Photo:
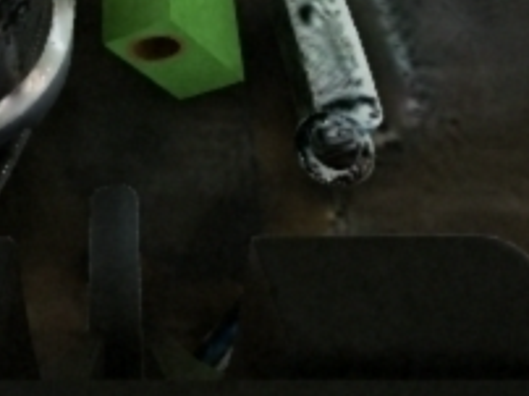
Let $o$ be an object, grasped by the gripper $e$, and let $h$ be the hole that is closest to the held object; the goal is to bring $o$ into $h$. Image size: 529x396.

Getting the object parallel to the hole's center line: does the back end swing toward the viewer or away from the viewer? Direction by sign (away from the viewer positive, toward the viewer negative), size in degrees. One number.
-2.0

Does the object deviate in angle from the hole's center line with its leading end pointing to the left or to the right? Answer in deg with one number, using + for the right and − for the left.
-0.7

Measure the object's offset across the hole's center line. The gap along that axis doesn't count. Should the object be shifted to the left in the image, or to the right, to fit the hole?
It should be shifted to the right.

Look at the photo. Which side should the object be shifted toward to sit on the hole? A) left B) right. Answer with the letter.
B

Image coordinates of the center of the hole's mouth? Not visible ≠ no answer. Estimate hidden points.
[156, 48]

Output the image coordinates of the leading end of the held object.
[114, 189]

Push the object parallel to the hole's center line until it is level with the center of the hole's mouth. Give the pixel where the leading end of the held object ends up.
[115, 50]
